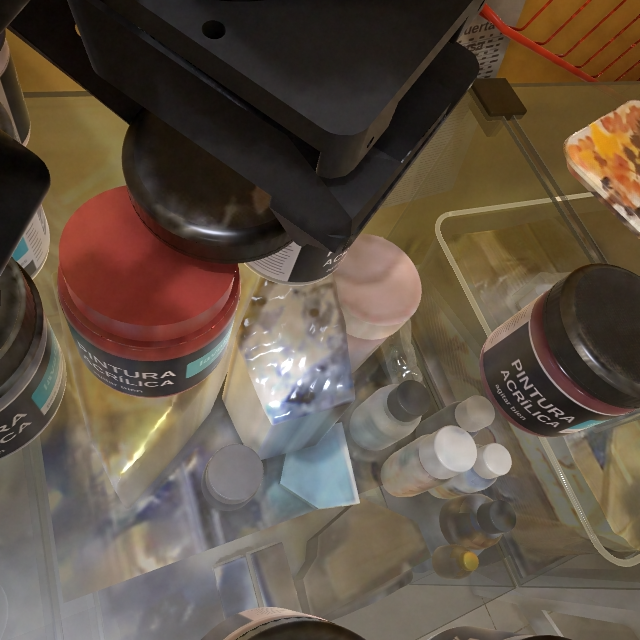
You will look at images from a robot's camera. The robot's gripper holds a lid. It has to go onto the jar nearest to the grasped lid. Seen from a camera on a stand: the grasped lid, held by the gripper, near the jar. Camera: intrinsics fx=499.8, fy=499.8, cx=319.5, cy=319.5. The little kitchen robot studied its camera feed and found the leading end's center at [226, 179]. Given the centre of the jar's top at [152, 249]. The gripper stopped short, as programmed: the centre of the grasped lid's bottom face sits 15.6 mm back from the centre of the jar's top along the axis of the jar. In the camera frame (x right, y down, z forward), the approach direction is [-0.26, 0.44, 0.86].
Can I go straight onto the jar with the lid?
No. Swing the lid's upper end 5.5° right and 6.7° to the far side, pivoting on its leading end. Shift the lid 2.43 cm left and 2.35 cm to the near side. Then push it straight on.
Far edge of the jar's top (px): [159, 183]
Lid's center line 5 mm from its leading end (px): [226, 170]
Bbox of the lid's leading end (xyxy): [127, 104, 318, 263]
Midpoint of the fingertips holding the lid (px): [233, 179]
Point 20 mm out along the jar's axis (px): [151, 215]
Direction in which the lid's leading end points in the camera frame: [-0.18, 0.34, 0.92]
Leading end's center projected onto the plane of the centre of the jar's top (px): [222, 206]
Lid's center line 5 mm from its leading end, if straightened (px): [227, 169]
